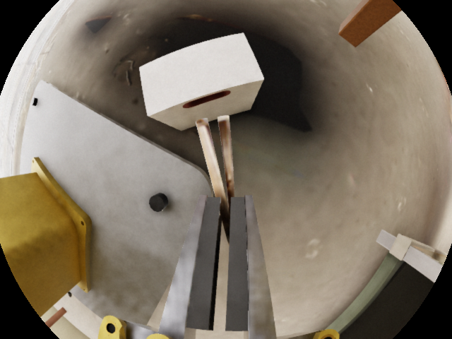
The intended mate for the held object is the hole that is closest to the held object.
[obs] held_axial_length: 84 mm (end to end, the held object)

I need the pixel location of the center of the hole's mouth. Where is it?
(206, 99)
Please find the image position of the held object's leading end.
(211, 117)
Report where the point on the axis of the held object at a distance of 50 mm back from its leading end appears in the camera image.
(226, 194)
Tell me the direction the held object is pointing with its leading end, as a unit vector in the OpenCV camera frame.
[-0.18, -0.98, 0.03]
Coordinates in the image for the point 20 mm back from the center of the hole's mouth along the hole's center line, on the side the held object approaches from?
(215, 127)
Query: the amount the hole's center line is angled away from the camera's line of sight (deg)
69.3°
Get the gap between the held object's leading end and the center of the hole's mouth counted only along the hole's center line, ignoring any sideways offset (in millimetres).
12.3 mm
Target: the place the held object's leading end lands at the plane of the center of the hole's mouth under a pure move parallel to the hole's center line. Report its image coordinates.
(206, 100)
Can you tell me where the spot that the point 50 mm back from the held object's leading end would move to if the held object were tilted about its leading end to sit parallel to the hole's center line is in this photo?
(233, 190)
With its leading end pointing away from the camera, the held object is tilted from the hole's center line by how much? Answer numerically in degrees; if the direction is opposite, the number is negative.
6.7
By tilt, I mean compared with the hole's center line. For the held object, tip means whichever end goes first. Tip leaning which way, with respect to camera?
Away from the camera.
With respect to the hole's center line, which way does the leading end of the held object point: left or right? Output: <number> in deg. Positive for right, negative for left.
6.1
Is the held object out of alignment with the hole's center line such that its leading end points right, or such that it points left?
Right
